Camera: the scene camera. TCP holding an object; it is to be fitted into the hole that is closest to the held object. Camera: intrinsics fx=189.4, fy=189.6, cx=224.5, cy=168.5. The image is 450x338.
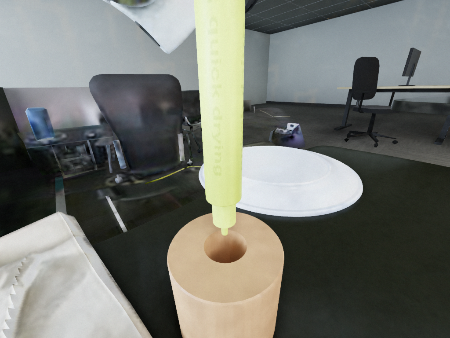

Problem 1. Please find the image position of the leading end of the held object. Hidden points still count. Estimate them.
(224,234)
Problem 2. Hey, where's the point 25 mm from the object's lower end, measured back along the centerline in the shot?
(223,181)
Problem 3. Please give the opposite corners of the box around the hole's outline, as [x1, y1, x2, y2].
[203, 229, 247, 263]
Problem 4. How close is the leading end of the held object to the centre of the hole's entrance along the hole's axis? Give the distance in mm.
1.6 mm
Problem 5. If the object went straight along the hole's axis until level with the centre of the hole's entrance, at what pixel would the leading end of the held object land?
(224,237)
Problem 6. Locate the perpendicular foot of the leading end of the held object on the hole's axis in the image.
(225,241)
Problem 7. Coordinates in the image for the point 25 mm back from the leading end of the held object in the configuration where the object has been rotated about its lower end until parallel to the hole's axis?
(223,182)
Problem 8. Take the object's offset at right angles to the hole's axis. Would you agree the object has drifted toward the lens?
No
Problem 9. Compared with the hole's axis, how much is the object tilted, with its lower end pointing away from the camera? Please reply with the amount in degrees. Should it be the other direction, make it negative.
-2
